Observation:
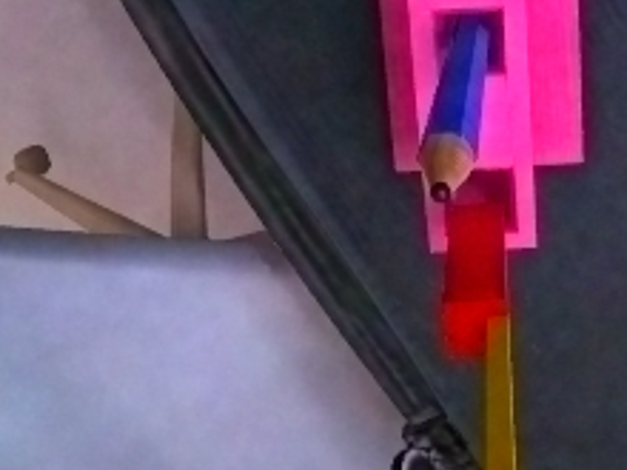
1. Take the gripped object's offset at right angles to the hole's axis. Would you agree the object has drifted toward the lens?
No
